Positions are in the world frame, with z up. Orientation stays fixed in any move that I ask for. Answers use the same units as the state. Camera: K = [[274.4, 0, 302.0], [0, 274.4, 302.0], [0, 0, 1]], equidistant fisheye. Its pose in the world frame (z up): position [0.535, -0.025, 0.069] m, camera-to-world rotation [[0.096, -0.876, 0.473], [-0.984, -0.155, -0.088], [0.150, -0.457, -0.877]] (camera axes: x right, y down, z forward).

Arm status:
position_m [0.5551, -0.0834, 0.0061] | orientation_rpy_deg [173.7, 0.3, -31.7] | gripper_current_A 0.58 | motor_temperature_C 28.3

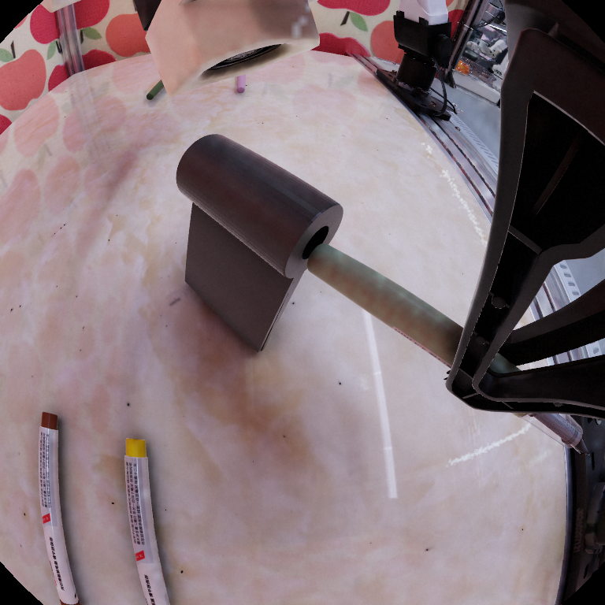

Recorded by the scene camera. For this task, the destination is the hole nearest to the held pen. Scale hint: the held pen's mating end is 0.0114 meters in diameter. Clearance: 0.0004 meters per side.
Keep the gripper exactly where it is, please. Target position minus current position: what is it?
[0.0000, 0.0000, 0.0000]

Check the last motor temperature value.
28.3 C

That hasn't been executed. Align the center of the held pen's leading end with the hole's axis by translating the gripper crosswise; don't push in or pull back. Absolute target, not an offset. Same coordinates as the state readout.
[0.5568, -0.0846, 0.0088]
